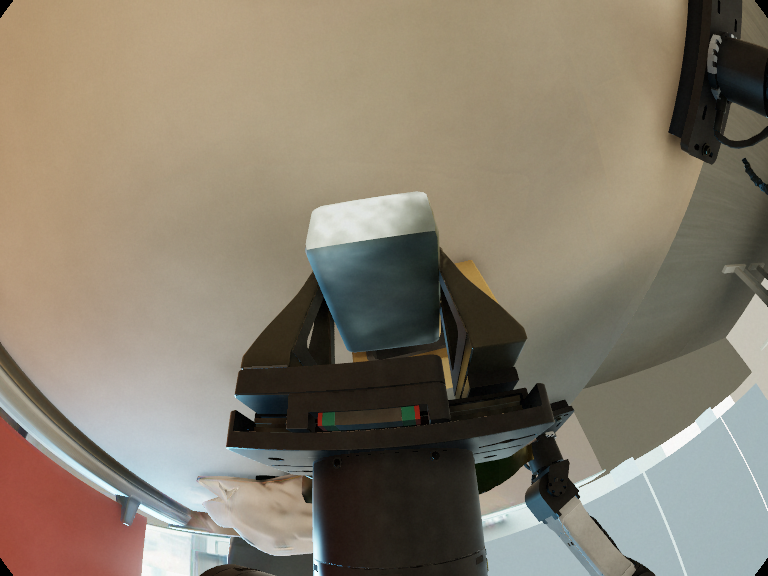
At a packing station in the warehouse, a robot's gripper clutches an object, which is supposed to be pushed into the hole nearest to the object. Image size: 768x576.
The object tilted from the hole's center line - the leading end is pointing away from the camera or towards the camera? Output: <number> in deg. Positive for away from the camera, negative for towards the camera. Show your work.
If it were straight, the object would be seen about 43° from end-on
It's seen about 35° from end-on
Its rear end leans 43 - 35 = 8° towards the camera, so its leading end points away from the camera
Answer: 8

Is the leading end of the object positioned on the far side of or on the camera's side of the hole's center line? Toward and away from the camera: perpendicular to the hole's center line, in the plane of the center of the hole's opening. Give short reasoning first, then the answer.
Leading end at [391, 327], hole at [412, 331]
Gap along the axis ≈ 17.3 mm
Pushed straight in, it lands at [396, 345]
Its miss has a component of 11.0 px towards the camera
Scale that way ≈ 1.17 px/mm
Offset = 11.0 / 1.17 = 9.4 mm
Answer: Camera's side

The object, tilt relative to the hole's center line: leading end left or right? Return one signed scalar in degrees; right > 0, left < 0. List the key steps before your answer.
Leading end at [391, 327]
50 mm back along its center line: [379, 268]
If it were straight, that would be at [376, 260]
The difference has a component of 2.0 px right
At about 2.04 px/mm, that's 2.0 / 2.04 = 1.0 mm
Its rear end leans asin(1.0 / 50) = 1° that way, so its leading end points left
Answer: -1

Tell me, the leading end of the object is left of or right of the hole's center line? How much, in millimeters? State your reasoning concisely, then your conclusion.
Leading end at [391, 327], hole at [412, 331]
Gap along the axis ≈ 17.3 mm
Pushed straight in, it lands at [396, 345]
Its miss has a component of 18.9 px left
Scale that way ≈ 1.55 px/mm
Offset = 18.9 / 1.55 = 12.2 mm
Answer: Left, 12.2 mm

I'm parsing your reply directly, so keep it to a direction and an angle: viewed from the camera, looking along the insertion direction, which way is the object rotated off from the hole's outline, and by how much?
clockwise 7°
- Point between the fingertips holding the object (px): [380, 260]
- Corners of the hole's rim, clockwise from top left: [367, 322], [446, 304], [461, 340], [373, 361]
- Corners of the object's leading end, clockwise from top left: [349, 313], [431, 302], [439, 343], [348, 354]
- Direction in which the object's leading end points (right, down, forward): [0.14, 0.66, 0.74]
